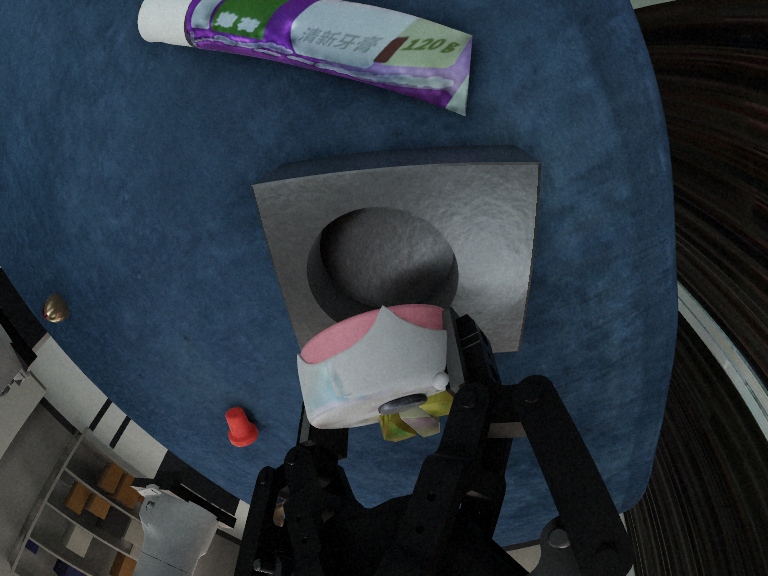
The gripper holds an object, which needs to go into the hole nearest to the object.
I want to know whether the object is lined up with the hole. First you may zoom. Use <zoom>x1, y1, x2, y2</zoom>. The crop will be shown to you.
<zoom>180, 140, 590, 550</zoom>
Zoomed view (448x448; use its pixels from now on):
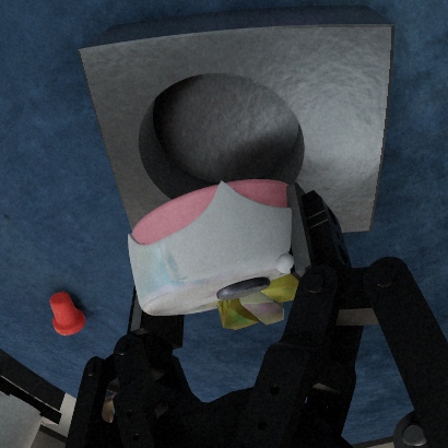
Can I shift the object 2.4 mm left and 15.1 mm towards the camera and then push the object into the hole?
No. Swing the object's tail end 23° left and 25° towards the camera, pivoting on its leading end. Then make that move, and push it straight in.
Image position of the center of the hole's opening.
(220, 152)
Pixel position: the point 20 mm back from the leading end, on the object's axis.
(228, 267)
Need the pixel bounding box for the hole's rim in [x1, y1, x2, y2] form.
[138, 73, 304, 216]
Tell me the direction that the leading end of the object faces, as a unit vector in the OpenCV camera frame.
[-0.27, -0.84, 0.47]
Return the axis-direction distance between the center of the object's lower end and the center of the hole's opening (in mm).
25.6
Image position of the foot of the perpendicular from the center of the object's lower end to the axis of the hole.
(213, 189)
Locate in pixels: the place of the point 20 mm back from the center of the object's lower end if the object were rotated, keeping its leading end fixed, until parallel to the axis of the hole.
(209, 257)
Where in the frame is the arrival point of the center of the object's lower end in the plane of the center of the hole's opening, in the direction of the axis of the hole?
(220, 181)
